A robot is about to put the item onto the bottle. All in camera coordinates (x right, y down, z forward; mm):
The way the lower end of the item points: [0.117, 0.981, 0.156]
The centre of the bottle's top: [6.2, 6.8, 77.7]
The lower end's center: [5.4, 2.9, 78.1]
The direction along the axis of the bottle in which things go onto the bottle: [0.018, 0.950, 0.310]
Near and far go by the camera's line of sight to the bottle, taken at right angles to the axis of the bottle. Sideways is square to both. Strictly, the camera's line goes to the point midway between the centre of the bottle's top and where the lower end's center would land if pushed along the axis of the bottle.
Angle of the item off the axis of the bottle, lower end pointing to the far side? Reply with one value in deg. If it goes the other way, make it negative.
-9

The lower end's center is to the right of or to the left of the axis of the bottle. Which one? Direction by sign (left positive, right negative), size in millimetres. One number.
0.8

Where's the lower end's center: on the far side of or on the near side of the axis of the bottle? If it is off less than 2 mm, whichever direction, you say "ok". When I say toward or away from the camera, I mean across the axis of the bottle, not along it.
ok

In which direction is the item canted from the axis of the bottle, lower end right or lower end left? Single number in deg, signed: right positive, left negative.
6
